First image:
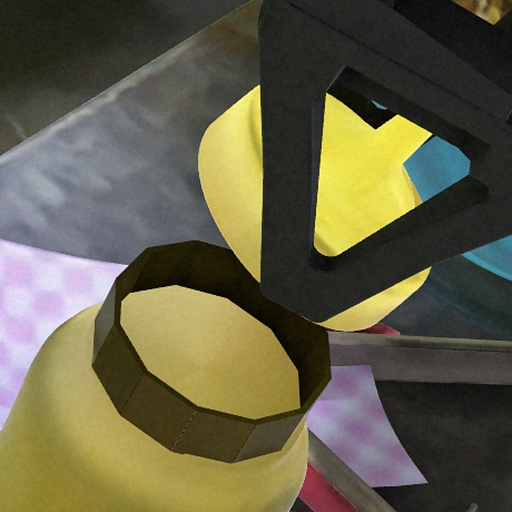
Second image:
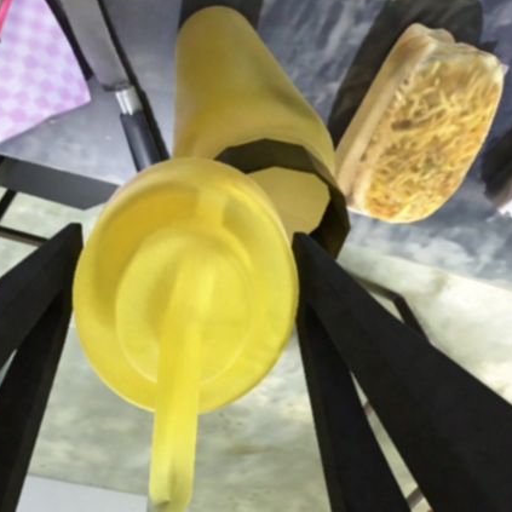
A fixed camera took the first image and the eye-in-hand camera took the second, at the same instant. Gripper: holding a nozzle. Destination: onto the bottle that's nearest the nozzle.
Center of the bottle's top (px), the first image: (224, 328)
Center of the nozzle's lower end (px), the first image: (295, 222)
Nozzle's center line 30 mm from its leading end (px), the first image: (389, 146)
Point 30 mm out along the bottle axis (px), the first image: (280, 234)
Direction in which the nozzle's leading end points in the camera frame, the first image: [-0.68, 0.53, 0.51]
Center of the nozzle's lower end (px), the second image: (187, 258)
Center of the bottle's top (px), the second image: (271, 232)
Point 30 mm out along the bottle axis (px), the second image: (301, 331)
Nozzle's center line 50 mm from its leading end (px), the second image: (173, 466)
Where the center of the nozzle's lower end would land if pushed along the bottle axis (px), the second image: (186, 222)
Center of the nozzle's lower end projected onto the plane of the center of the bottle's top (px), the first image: (272, 261)
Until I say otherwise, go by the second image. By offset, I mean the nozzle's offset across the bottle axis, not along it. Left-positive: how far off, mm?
25.5 mm
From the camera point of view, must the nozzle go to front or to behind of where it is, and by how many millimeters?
To behind, 8.7 mm
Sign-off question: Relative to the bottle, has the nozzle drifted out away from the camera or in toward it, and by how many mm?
In toward the camera, 8.7 mm
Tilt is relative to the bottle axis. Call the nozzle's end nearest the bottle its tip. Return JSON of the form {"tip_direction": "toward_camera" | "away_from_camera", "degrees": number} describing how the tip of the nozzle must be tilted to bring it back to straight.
{"tip_direction": "toward_camera", "degrees": 18}
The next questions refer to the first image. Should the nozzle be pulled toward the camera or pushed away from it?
pulled
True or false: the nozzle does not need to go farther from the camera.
True
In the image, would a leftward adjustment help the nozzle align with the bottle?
Yes
